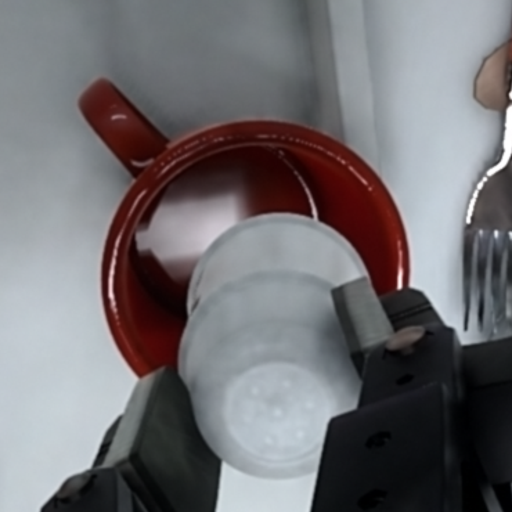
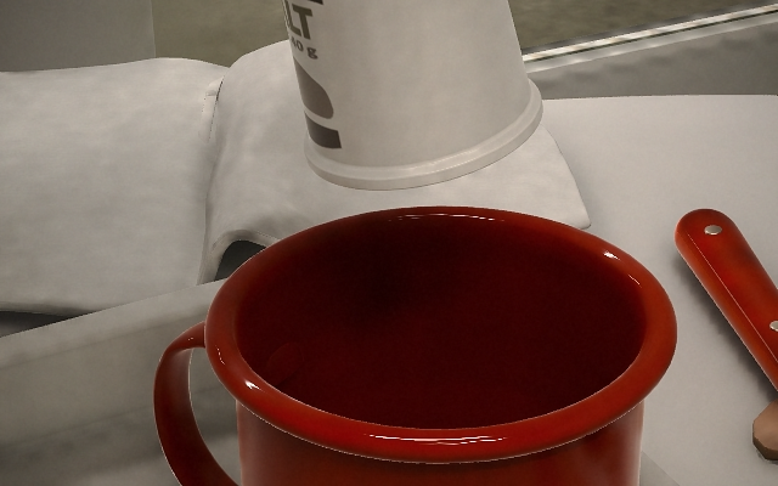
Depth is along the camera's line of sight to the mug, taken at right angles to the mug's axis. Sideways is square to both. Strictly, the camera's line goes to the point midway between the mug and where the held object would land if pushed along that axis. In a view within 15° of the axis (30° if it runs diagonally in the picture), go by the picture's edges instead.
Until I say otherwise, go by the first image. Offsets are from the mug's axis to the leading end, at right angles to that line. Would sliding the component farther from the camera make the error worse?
No
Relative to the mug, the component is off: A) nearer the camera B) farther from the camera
A
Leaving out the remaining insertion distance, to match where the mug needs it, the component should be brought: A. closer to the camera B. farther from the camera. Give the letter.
B
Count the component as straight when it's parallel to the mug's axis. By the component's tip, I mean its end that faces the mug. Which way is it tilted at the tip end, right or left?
right
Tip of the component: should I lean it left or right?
Left.
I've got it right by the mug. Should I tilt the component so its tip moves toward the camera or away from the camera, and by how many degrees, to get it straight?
Tip toward the camera, 7°
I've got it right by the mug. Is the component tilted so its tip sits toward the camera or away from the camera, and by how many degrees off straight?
Tip away from the camera, 7°
